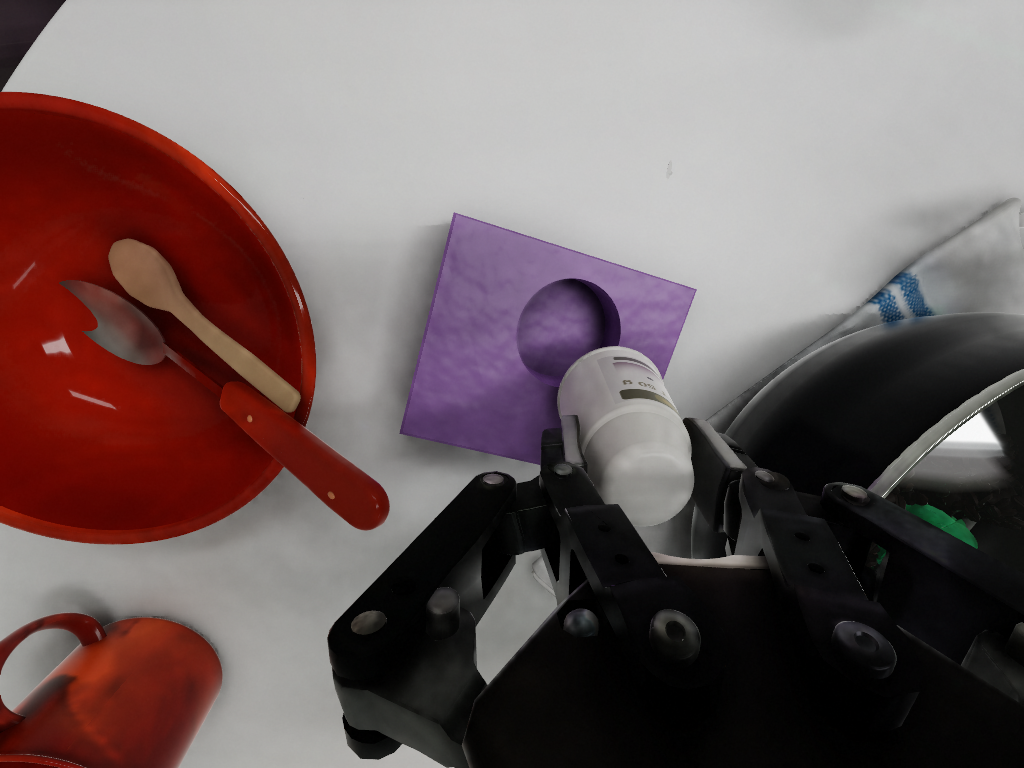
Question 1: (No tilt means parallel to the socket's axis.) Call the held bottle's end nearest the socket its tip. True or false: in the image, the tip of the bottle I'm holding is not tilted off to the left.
True
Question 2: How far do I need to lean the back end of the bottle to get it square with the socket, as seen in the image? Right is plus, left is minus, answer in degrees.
10°
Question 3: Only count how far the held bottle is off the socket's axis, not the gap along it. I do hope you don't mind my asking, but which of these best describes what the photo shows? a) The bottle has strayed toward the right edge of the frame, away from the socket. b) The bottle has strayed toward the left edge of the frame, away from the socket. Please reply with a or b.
a
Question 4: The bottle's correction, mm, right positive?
-16 mm
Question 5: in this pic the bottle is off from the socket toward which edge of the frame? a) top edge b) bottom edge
b
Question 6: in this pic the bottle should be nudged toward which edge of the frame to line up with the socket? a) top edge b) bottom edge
a
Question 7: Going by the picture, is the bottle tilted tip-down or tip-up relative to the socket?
tip-up
